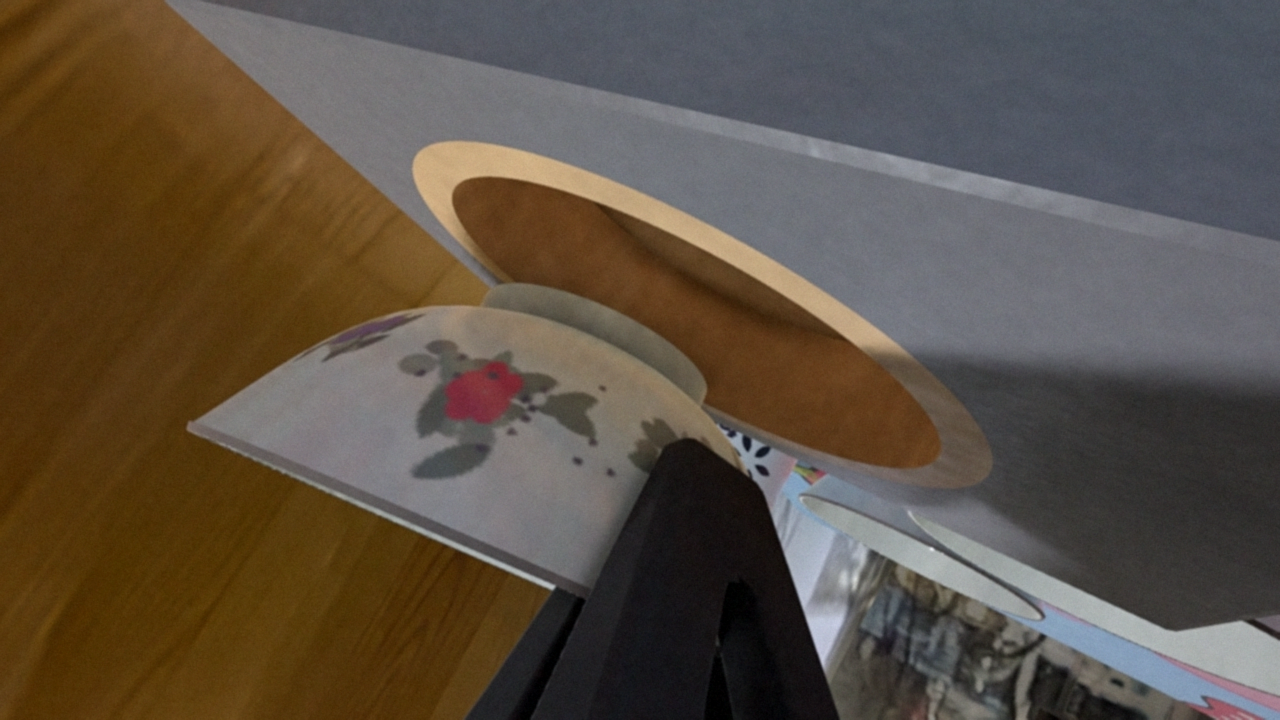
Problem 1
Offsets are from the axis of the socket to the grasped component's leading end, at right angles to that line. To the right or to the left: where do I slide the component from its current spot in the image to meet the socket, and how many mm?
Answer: To the right, 11.3 mm
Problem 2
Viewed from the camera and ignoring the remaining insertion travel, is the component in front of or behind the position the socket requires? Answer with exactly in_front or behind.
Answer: behind
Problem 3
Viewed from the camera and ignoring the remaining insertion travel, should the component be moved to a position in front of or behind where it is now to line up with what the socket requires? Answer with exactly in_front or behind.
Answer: in_front
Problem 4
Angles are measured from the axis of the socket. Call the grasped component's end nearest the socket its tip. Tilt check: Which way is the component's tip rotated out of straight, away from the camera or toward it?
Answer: The tip is rotated 9° away from the camera.
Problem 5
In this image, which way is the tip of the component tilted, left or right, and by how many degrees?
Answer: Left, 6 degrees
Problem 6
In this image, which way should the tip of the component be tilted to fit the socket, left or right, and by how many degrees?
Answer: Right, 6 degrees
